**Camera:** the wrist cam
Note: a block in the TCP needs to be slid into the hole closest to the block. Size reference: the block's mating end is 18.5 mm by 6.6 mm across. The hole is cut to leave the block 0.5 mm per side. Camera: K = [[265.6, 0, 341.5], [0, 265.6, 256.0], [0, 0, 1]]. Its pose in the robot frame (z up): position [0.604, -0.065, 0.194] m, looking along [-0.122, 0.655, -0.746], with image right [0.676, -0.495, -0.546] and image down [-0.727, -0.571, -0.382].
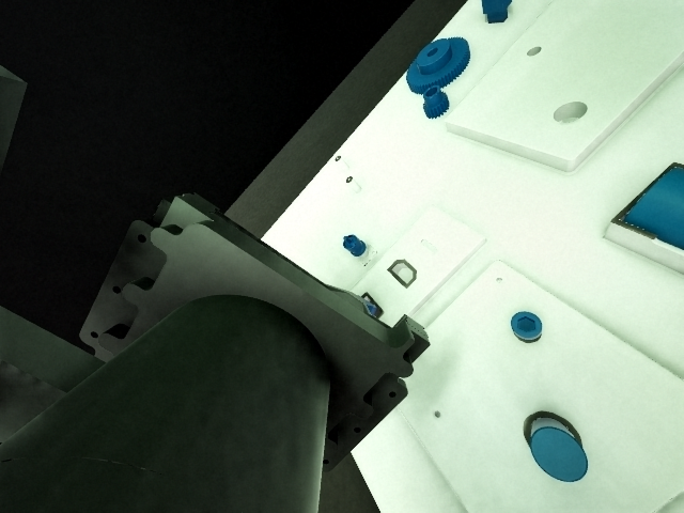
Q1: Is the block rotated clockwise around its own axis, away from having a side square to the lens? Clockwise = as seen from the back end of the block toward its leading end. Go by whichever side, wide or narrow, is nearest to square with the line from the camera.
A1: Yes

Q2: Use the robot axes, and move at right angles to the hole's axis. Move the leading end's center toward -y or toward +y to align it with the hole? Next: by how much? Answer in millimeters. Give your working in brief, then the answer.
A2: Move toward the bottom of the picture ≈ 0.0 mm, along [-0.93, -0.36, 0.00]
Move away from the viewer ≈ 0.1 mm, along [-0.36, 0.93, 0.00]
y: 0.0 × -0.36 + 0.1 × 0.93 = 0.1 mm
So: 0.1 mm +y

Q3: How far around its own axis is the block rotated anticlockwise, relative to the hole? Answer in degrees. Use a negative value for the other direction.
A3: 15

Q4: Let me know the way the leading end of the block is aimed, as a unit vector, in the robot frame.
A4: [0.17, 0.15, -0.98]

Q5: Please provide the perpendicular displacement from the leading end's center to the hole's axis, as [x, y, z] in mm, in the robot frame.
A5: [0.0, 0.1, 0.0]
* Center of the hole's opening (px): (369, 307)
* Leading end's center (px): (366, 305)
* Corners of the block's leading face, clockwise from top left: (358, 295), (377, 307), (373, 315), (355, 302)
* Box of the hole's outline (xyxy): [359, 295, 380, 319]
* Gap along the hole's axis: 6.4 mm
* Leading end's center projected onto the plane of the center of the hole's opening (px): (370, 307)
